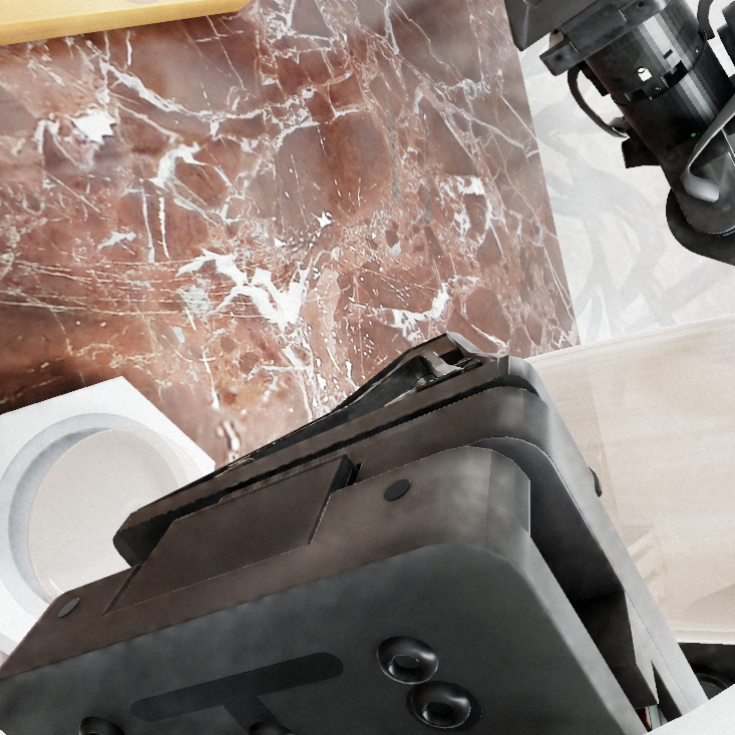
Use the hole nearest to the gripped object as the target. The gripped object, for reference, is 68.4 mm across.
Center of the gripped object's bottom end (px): (127, 525)
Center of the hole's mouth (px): (104, 517)
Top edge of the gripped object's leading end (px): (123, 427)
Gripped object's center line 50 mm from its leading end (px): (213, 518)
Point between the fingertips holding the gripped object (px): (486, 441)
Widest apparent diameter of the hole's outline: 190 px
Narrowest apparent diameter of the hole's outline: 172 px
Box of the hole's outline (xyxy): [8, 427, 182, 615]
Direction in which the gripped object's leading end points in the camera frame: [-0.76, 0.20, 0.62]
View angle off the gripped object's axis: 29.2 degrees
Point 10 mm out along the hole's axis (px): (118, 516)
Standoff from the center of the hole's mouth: 0.0266 m
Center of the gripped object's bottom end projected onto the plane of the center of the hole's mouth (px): (89, 529)

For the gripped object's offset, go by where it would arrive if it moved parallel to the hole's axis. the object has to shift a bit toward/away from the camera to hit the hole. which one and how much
away, 6.1 mm

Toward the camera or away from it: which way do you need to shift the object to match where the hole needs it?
Away

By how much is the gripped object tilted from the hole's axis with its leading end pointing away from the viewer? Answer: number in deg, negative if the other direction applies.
+1.5

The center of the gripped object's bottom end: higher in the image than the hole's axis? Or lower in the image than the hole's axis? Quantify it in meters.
Lower, 0.0037 m

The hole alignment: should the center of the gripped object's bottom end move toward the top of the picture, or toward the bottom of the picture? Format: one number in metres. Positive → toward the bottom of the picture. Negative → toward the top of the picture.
-0.0037

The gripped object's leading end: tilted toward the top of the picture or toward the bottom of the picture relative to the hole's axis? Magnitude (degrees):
Up, 1.1 degrees
